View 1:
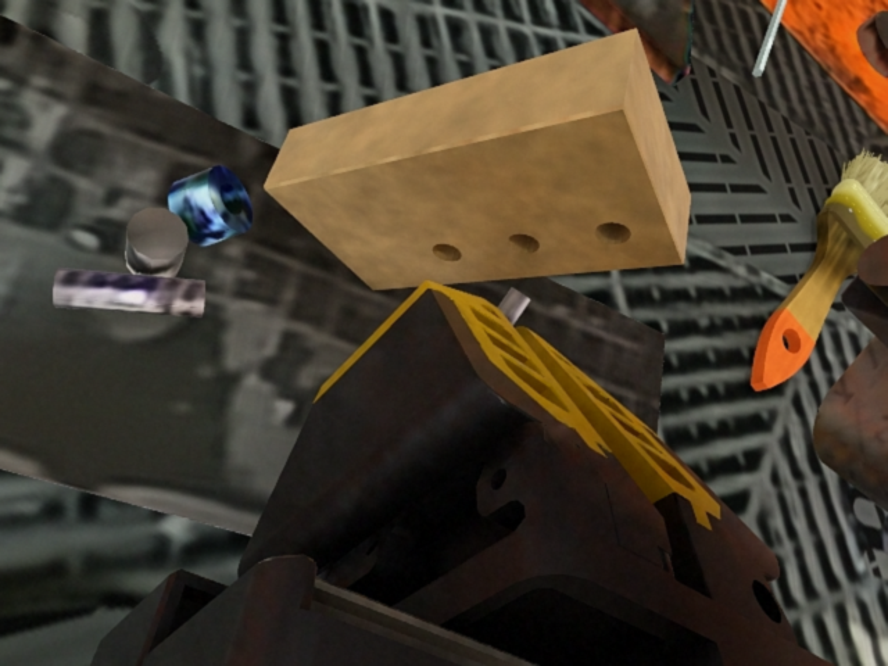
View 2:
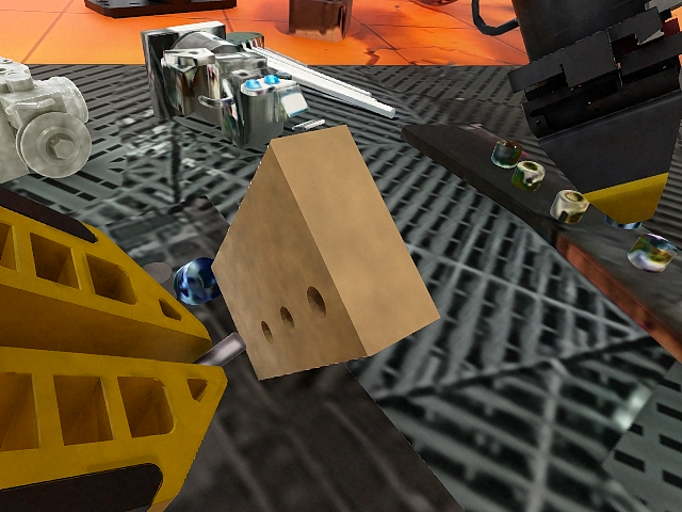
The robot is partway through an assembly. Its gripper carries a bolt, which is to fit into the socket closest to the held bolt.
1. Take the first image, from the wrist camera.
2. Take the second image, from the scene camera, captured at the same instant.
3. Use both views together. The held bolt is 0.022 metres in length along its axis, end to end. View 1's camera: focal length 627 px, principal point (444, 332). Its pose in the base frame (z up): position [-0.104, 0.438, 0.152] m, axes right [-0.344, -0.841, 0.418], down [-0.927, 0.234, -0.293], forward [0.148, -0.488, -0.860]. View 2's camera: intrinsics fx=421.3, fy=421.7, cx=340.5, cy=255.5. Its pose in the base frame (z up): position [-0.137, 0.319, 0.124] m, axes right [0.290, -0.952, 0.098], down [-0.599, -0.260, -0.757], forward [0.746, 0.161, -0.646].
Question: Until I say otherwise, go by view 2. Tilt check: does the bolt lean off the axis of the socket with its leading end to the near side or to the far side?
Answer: near side
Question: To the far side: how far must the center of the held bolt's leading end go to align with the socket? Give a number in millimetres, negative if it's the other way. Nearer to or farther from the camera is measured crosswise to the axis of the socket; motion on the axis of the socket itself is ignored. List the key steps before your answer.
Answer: View 2: leading end at (239, 340), socket at (287, 320)
View 1: leading end at (521, 293), socket at (523, 243)
Let g be the gap along the axis, d the offset away from view 2's camera, and s the offset downward in view 2
s ≈ -0.1 mm
In view 2 it looks 12.4 mm out along the axis: 0.94 g + 0.33 d = 12.4
In view 1 it looks 2.1 mm across the axis (right is positive): -0.87 d + 0.48 s = 2.1
Solving: g = 14.1 mm, d = -2.5 mm
Answer: 2.5
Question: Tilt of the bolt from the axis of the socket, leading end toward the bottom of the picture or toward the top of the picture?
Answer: up
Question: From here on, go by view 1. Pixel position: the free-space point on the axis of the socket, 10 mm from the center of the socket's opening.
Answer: (514, 279)
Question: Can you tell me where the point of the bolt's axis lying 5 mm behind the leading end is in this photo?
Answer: (508, 311)
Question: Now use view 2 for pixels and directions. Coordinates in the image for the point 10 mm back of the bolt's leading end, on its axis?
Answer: (206, 364)
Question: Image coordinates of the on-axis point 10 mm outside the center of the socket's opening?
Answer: (252, 335)
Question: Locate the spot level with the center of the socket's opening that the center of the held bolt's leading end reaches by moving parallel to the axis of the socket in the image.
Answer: (290, 318)
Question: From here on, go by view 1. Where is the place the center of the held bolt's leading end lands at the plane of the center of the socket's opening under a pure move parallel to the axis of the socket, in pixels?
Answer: (532, 242)
